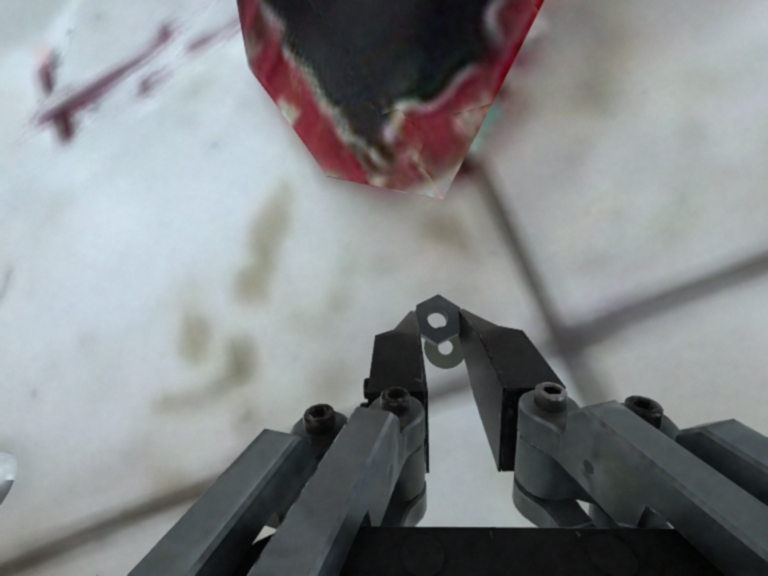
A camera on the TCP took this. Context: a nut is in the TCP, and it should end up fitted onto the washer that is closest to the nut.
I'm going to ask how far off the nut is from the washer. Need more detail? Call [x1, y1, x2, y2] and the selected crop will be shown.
[360, 250, 490, 380]
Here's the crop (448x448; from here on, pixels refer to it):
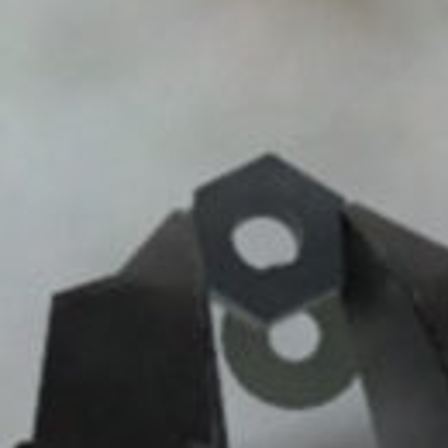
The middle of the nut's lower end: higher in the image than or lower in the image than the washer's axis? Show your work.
Leading end at [262, 251], washer at [293, 335]
Gap along the axis ≈ 8.1 mm
Pushed straight on, it lands at [266, 255]
Its miss has a component of 80.3 px up in the image
Scale that way ≈ 9.19 px/mm
Offset = 80.3 / 9.19 = 8.7 mm
=> Higher
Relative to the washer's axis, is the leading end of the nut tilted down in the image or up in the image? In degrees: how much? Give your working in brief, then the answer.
Leading end at [262, 251]
10 mm back along its center line: [270, 229]
If it were straight, that would be at [256, 245]
The difference has a component of 15.9 px up in the image
At about 10.36 px/mm, that's 15.9 / 10.36 = 1.5 mm
Its back end leans asin(1.5 / 10) = 9° that way, so its leading end points down in the image
=> Down, 9°
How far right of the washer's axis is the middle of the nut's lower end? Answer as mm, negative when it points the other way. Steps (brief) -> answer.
Leading end at [262, 251], washer at [293, 335]
Gap along the axis ≈ 8.1 mm
Pushed straight on, it lands at [266, 255]
Its miss has a component of 25.0 px left
Scale that way ≈ 9.21 px/mm
Offset = 25.0 / 9.21 = 2.7 mm
=> -2.7
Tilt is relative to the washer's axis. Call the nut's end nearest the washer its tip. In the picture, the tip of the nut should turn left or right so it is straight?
right
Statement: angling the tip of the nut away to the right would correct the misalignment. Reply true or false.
true
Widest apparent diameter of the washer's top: 150 px
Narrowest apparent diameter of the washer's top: 145 px
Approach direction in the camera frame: [0.20, 0.15, 0.97]
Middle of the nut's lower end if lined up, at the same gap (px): [290, 336]
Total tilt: 12°
